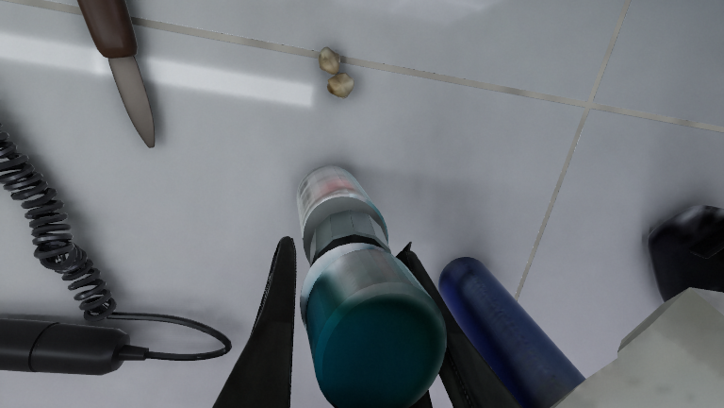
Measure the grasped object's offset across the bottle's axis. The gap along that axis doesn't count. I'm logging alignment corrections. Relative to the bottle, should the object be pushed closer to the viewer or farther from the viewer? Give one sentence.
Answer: It should be pushed closer to the viewer.

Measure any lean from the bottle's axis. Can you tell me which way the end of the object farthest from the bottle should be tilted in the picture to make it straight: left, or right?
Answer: Left

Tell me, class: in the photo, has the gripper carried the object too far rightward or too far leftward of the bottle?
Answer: It has carried it too far leftward.

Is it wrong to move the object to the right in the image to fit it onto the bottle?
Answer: No

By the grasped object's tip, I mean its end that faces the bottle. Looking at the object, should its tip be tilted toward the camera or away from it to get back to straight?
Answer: toward
